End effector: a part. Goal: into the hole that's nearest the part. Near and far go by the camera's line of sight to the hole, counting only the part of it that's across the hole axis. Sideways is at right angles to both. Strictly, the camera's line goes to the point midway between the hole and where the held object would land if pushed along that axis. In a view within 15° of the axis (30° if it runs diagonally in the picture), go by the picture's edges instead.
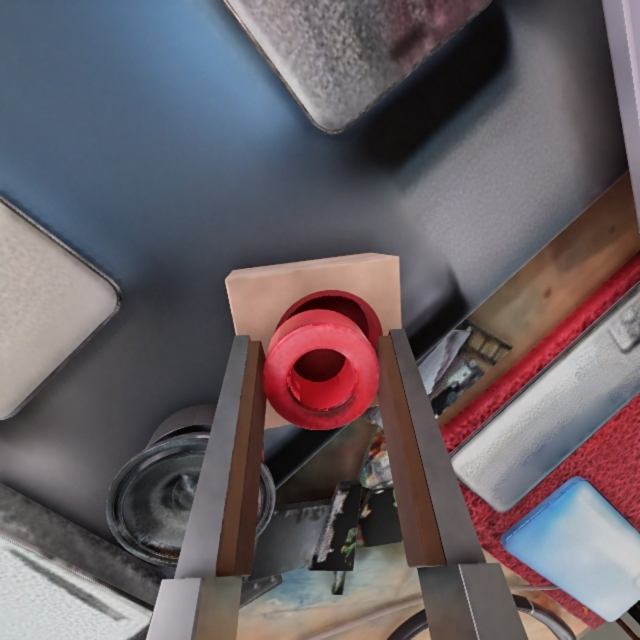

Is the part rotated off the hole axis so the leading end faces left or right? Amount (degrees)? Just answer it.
right, 6°

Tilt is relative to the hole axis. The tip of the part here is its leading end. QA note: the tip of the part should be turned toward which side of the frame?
Left

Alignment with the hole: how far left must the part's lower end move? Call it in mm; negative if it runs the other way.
-4.9

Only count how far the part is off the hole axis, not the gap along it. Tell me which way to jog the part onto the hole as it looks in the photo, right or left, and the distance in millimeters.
Right, 4.9 millimeters
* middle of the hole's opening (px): [329, 345]
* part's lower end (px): [318, 357]
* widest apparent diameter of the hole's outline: 102 px
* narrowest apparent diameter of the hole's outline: 94 px
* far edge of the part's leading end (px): [340, 396]
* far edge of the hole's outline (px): [350, 385]
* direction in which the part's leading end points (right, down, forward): [-0.07, -0.27, 0.96]

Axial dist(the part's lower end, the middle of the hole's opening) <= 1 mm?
no
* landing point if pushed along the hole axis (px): [314, 349]
